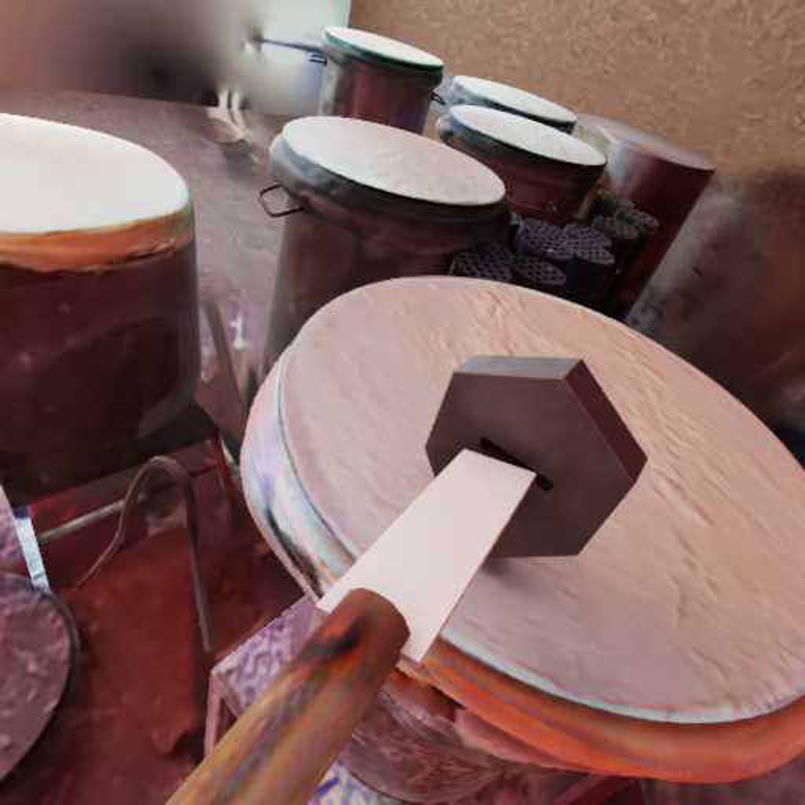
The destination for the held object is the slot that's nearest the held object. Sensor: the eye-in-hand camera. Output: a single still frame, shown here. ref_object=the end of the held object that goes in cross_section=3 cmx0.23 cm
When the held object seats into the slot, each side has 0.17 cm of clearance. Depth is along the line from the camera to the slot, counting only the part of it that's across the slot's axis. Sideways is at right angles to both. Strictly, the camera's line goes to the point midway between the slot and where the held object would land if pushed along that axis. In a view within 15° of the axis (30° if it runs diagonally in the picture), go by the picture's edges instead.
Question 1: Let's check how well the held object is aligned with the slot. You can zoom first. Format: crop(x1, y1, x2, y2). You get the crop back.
crop(290, 310, 660, 680)
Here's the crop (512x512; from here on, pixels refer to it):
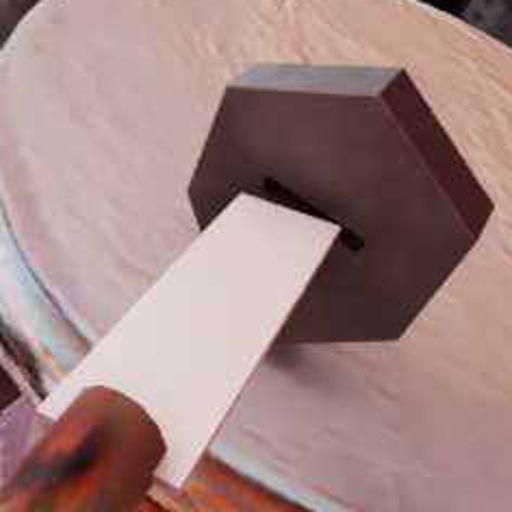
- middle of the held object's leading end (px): (288, 211)
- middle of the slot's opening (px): (311, 214)
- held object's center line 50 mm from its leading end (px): (213, 312)
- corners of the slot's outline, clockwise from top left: (267, 175), (366, 241), (358, 254), (260, 188)
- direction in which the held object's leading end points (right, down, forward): [0.49, -0.36, 0.79]
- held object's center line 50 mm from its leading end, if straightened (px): (192, 317)
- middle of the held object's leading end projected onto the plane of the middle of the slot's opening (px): (300, 198)

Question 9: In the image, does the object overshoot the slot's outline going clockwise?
No.

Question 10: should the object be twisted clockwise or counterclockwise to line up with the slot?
clockwise

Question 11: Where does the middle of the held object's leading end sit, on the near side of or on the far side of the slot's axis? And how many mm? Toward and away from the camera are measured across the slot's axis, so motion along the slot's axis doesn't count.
near side, 1.6 mm

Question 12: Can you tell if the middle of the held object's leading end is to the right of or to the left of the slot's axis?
left

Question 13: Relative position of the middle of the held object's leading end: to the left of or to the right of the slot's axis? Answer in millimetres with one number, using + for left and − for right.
5.1

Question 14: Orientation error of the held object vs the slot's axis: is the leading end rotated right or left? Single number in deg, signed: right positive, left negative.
-3

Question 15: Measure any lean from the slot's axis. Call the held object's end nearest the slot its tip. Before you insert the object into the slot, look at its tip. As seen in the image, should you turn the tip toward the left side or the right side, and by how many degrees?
The right side, 3 degrees

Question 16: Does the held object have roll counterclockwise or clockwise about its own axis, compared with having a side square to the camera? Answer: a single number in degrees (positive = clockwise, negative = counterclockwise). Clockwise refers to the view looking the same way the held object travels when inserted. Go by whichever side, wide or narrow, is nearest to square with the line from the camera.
-22

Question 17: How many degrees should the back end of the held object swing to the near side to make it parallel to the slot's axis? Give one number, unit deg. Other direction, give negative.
-7
